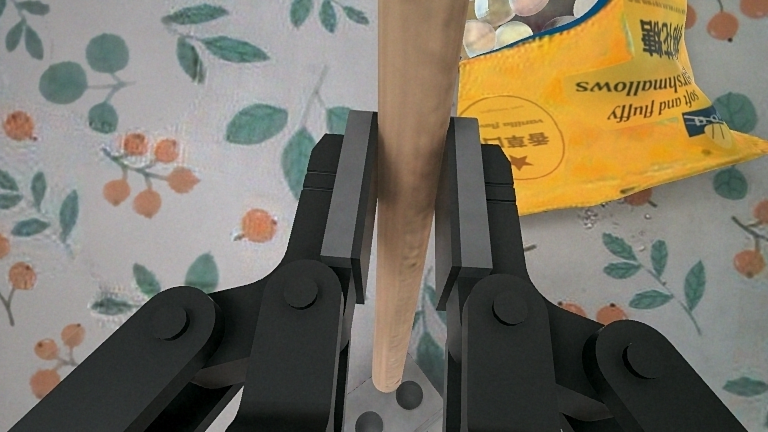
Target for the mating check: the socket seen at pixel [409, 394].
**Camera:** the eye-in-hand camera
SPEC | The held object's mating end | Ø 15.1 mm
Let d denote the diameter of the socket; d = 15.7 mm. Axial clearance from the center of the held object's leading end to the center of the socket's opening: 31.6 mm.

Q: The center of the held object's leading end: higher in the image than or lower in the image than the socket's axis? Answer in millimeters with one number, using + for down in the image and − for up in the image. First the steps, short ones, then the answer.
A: Leading end at (386, 377), socket at (409, 394)
Gap along the axis ≈ 31.6 mm
Pushed straight in, it lands at (391, 392)
Its miss has a component of 2.6 px up in the image
Scale that way ≈ 1.87 px/mm
Offset = 2.6 / 1.87 = 1.4 mm
Answer: -1.4
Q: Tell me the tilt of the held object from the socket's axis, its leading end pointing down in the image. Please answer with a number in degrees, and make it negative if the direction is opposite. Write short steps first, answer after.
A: Leading end at (386, 377)
50 mm back along its center line: (390, 336)
If it were straight, that would be at (376, 344)
The difference has a component of 8.2 px up in the image
At about 2.41 px/mm, that's 8.2 / 2.41 = 3.4 mm
Its back end leans asin(3.4 / 50) = 4° that way, so its leading end points down in the image
Answer: +4
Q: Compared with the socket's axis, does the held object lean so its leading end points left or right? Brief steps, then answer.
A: Leading end at (386, 377)
50 mm back along its center line: (390, 336)
If it were straight, that would be at (376, 344)
The difference has a component of 14.1 px right
At about 2.43 px/mm, that's 14.1 / 2.43 = 5.8 mm
Its back end leans asin(5.8 / 50) = 7° that way, so its leading end points left
Answer: left
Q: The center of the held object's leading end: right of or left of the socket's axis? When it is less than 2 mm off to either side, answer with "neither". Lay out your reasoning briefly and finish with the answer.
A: Leading end at (386, 377), socket at (409, 394)
Gap along the axis ≈ 31.6 mm
Pushed straight in, it lands at (391, 392)
Its miss has a component of 17.6 px left
Scale that way ≈ 1.75 px/mm
Offset = 17.6 / 1.75 = 10.1 mm
Answer: left
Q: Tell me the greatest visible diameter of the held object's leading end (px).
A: 30
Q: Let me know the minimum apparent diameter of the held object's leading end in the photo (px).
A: 29
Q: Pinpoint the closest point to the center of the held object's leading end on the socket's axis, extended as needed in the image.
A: (406, 380)
